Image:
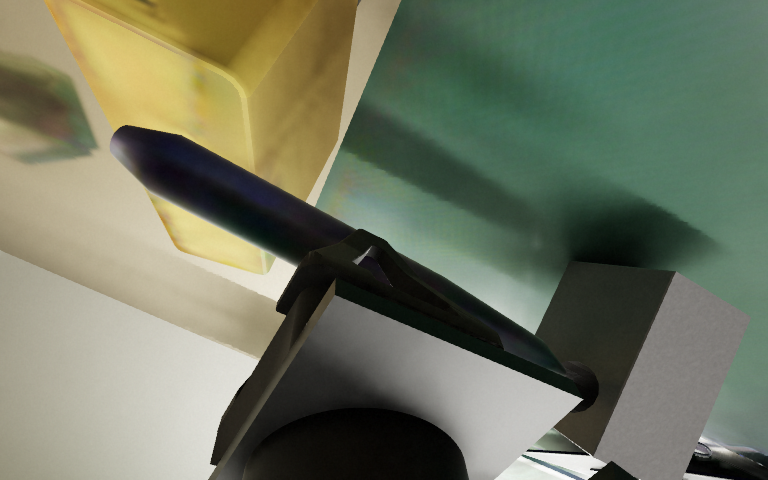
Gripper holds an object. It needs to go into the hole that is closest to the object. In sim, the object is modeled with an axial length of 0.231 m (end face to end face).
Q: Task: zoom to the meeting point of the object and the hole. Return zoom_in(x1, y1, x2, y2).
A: zoom_in(470, 290, 630, 450)
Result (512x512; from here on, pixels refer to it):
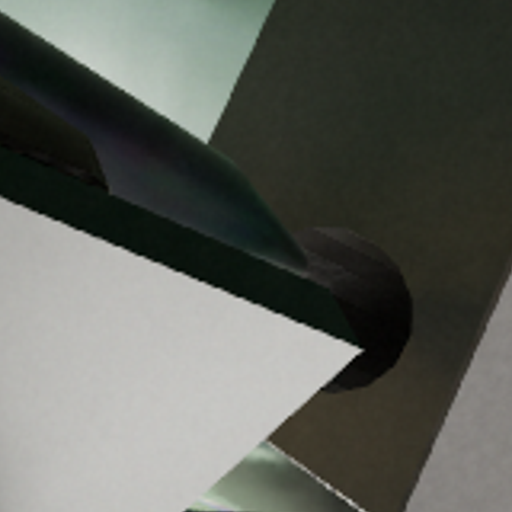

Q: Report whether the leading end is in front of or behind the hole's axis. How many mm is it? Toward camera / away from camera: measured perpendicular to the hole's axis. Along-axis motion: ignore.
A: 2.1 mm behind

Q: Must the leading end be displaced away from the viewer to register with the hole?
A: No

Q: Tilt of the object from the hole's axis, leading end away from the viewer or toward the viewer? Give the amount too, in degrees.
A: 1.1° toward
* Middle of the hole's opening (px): (321, 306)
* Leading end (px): (291, 260)
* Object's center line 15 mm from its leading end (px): (216, 221)
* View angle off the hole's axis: 51.4°
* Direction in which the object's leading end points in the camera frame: [0.87, 0.47, 0.18]
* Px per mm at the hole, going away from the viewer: 4.4
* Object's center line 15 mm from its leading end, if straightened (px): (217, 222)
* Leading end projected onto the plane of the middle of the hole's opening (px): (324, 277)
